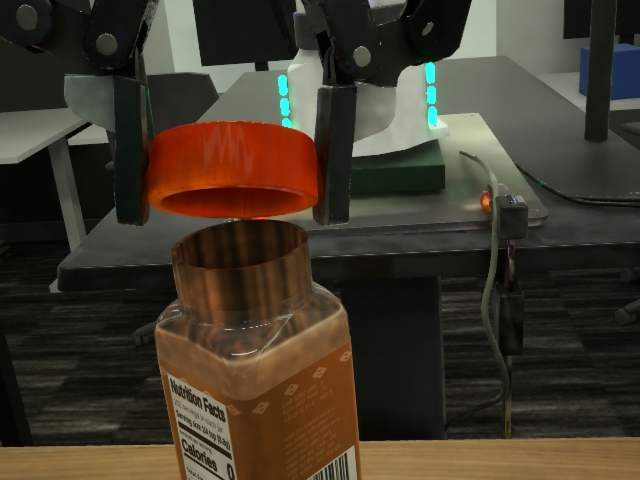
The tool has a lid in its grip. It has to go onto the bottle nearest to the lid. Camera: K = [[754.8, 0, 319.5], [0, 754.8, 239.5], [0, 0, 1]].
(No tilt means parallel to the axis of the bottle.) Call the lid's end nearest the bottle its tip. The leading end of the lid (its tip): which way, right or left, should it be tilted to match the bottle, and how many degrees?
Right, 7°

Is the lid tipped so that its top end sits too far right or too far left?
right

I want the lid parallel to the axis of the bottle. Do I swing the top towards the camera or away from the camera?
towards

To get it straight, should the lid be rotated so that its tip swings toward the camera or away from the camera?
Away from the camera

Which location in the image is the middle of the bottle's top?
(239, 242)

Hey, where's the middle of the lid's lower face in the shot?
(234, 203)

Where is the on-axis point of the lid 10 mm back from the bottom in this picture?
(234, 166)

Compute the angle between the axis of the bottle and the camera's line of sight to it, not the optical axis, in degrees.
69

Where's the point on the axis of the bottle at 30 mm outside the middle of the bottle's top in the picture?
(225, 133)

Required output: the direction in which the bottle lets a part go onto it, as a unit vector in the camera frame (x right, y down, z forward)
[0.09, 0.93, 0.36]

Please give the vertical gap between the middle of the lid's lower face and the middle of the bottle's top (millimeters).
11.2

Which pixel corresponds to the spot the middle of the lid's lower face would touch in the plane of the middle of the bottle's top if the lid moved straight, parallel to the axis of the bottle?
(239, 242)
